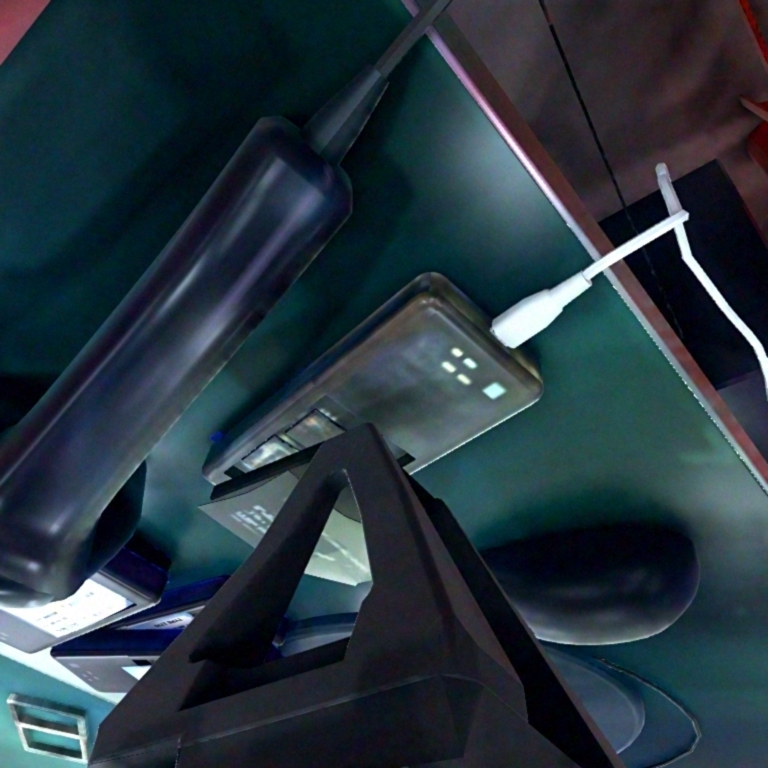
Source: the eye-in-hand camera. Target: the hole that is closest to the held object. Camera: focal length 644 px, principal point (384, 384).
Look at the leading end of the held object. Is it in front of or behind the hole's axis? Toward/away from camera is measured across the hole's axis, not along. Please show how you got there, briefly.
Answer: Leading end at (322, 491), hole at (315, 466)
Gap along the axis ≈ 23.0 mm
Pushed straight in, it lands at (337, 429)
Its miss has a component of 40.7 px toward the viewer
Scale that way ≈ 2.06 px/mm
Offset = 40.7 / 2.06 = 19.8 mm
Answer: In front
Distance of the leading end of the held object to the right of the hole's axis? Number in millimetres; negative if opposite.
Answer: 3.9
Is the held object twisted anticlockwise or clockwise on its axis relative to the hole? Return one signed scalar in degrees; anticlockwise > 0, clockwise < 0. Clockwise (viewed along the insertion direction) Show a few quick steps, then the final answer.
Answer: Across its leading end, its midline runs from (280, 456) to (361, 523)
Matched to the hole, that would run from (272, 460) to (369, 519)
So it's rolled about 11° clockwise
Answer: -11
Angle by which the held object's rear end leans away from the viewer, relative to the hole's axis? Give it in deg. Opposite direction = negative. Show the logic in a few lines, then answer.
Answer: If it were straight, the held object would be seen about 54° from end-on
It's seen about 56° from end-on
Its rear end leans 56 - 54 = 2° away from the viewer, so its leading end points toward the viewer
Answer: 2
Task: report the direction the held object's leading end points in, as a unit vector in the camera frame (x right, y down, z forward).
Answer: [0.13, -0.70, 0.70]
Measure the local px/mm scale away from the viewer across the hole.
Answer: 1.9
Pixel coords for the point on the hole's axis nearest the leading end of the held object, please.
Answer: (300, 526)
